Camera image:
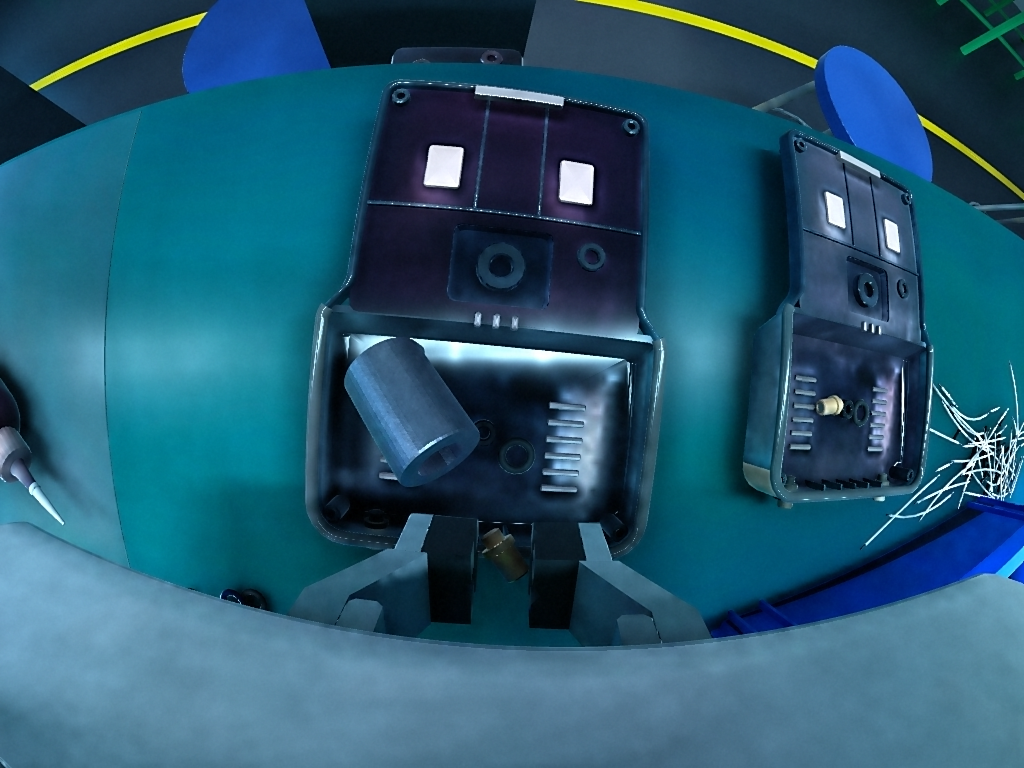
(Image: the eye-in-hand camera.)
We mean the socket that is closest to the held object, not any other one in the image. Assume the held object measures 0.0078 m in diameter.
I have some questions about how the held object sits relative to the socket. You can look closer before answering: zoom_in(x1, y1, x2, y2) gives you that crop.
zoom_in(350, 390, 580, 620)
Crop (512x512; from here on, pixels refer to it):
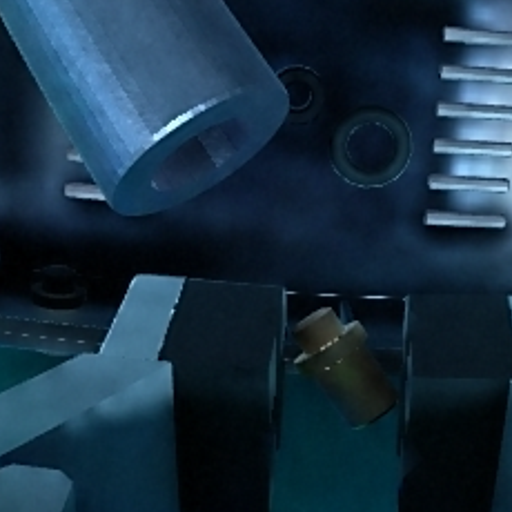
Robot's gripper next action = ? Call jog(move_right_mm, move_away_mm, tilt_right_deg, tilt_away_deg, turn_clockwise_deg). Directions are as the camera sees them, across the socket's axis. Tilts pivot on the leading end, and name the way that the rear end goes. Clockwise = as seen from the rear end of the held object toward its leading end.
jog(0.4, -1.7, 1, -14, 0)
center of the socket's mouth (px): (202, 155)
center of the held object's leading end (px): (308, 317)
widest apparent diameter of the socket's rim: 118 px
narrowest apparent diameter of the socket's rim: 39 px
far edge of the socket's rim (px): (213, 170)
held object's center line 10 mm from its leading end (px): (365, 398)
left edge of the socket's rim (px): (152, 187)
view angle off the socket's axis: 71°
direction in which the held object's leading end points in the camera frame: [-0.55, -0.82, 0.15]
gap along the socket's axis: 19.8 mm
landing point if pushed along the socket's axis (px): (202, 161)
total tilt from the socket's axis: 14°
